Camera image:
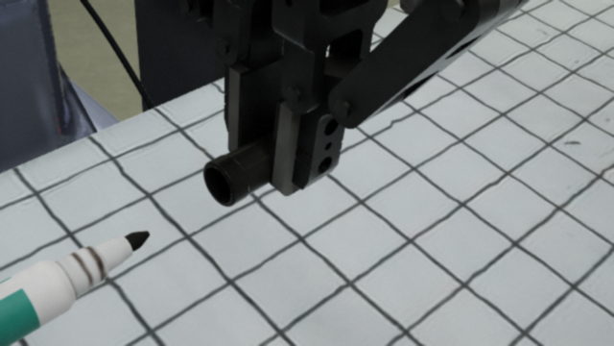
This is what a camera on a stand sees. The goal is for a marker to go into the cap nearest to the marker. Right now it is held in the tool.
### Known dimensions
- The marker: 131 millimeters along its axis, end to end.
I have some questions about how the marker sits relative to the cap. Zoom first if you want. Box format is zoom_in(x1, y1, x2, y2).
zoom_in(40, 130, 250, 340)
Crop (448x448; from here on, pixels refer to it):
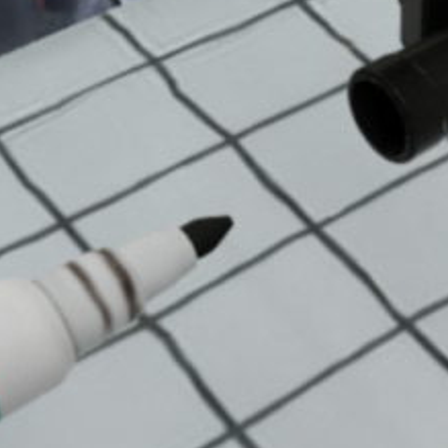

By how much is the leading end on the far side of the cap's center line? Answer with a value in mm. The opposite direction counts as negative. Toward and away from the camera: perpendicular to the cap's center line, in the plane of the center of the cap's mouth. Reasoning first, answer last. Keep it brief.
Leading end at [230, 219], cap at [378, 118]
Gap along the axis ≈ 25.5 mm
Pushed straight in, it lands at [368, 143]
Its miss has a component of 20.9 px away from the camera
Scale that way ≈ 3.09 px/mm
Offset = 20.9 / 3.09 = 6.8 mm
So: 6.8
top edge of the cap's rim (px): [358, 80]
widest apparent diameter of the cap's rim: 85 px
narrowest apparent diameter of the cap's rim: 41 px
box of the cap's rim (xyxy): [352, 79, 406, 156]
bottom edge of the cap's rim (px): [399, 155]
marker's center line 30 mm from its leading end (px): [42, 325]
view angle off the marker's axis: 68°
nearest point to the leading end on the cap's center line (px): [237, 194]
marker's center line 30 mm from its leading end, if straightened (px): [41, 324]
